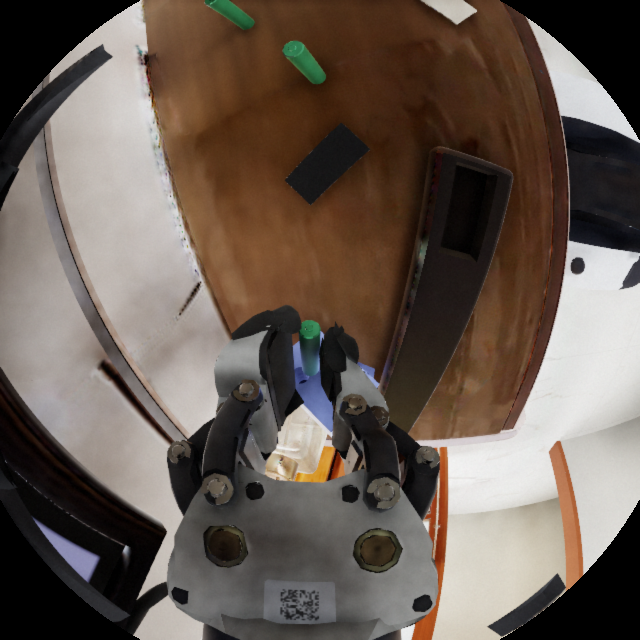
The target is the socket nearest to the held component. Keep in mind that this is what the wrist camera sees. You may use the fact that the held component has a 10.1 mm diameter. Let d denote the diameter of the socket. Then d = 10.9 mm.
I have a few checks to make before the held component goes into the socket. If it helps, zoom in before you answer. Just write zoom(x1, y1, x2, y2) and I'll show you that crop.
zoom(250, 300, 350, 400)
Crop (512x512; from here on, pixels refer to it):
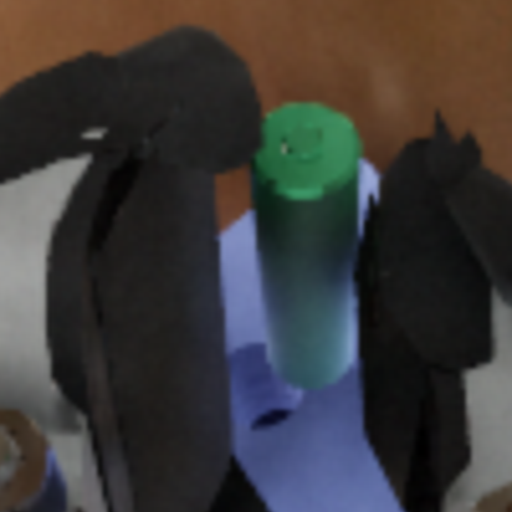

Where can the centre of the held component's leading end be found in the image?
[309, 351]

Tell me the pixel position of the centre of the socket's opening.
[258, 385]

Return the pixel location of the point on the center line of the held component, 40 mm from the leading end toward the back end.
[304, 170]

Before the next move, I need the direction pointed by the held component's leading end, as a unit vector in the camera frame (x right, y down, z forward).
[-0.02, 0.58, 0.82]

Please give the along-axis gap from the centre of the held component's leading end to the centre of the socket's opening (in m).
0.004 m

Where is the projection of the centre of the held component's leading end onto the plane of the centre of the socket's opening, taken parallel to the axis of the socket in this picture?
[312, 363]

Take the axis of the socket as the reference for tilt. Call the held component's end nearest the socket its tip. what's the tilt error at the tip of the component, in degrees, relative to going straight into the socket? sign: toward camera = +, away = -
+3°

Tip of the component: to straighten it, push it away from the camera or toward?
Away

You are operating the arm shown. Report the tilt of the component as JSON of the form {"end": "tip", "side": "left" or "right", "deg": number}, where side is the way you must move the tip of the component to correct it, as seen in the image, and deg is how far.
{"end": "tip", "side": "right", "deg": 5}

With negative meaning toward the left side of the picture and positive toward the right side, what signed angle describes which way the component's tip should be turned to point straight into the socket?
+5°

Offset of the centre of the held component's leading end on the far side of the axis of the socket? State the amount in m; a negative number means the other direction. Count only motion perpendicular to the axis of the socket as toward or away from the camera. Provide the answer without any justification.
0.001

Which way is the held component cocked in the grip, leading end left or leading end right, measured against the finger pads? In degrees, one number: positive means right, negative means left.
0

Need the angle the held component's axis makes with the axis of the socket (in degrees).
6 degrees
